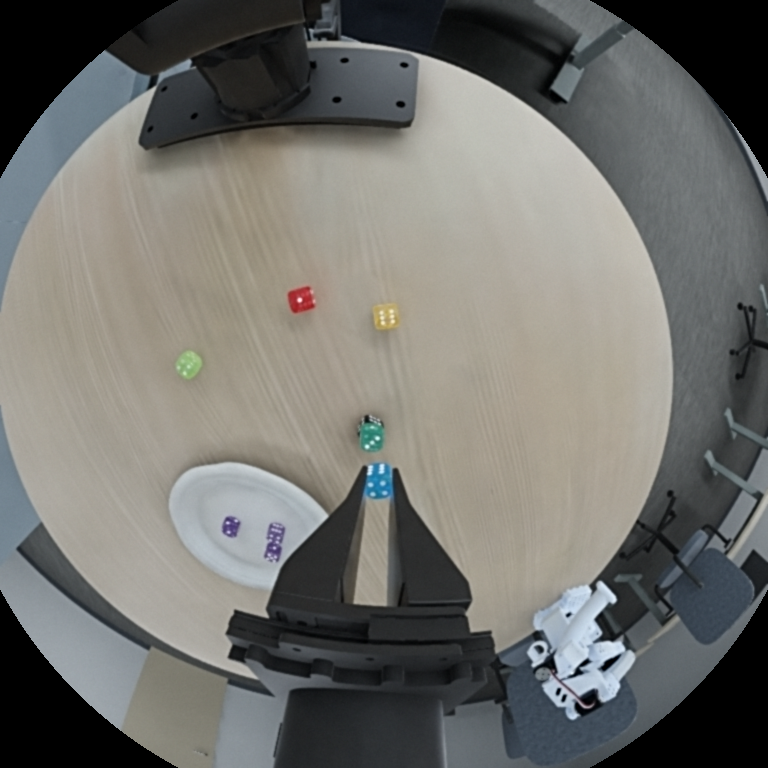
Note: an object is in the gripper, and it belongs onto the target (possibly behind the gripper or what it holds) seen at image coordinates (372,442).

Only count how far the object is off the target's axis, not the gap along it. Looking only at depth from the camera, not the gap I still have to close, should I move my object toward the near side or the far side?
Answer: Toward the near side.
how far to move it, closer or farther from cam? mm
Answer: closer, 2.6 mm
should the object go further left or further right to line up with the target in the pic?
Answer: further left
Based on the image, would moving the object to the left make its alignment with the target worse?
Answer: No
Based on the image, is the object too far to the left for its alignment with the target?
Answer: No
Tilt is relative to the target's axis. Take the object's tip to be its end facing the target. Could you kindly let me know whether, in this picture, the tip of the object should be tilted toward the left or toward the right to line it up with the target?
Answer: The tip should be tilted toward the left.
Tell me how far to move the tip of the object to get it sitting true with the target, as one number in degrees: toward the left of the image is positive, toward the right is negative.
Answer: 6.5°
